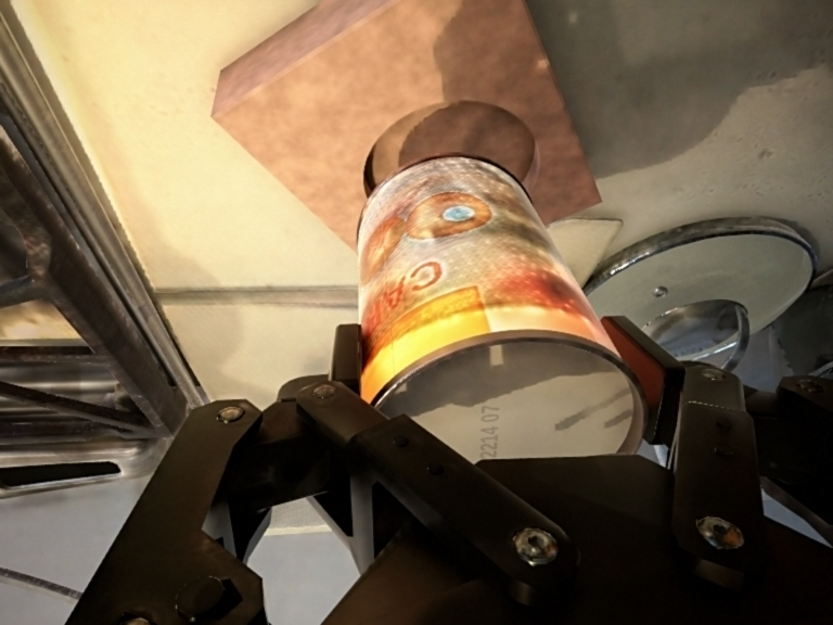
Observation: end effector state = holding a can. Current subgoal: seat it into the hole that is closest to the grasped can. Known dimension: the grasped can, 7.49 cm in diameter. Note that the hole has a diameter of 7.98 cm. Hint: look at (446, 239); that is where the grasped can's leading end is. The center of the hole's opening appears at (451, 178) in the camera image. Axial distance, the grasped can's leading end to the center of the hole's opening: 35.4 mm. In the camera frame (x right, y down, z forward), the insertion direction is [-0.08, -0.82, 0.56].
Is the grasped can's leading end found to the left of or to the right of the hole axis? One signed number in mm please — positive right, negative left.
-6.5
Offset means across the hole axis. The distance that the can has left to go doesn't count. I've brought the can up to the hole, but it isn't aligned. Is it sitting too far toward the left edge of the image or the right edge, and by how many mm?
The left edge, 6.5 mm
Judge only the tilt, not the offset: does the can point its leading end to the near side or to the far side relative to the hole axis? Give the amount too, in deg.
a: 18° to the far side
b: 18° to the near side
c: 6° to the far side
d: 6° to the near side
a
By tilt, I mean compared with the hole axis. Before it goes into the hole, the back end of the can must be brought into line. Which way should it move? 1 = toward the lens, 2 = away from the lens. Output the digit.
2
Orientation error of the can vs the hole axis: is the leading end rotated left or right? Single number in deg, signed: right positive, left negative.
-4
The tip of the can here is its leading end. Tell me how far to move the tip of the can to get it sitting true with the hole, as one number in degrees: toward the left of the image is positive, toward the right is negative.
-4°
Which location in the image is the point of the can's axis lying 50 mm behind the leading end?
(465, 311)
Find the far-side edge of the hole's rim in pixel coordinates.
(460, 237)
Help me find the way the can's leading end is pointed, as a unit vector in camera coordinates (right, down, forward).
[-0.09, -0.60, 0.79]
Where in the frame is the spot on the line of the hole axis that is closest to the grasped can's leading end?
(461, 236)
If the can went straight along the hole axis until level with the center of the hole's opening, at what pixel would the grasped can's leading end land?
(437, 181)
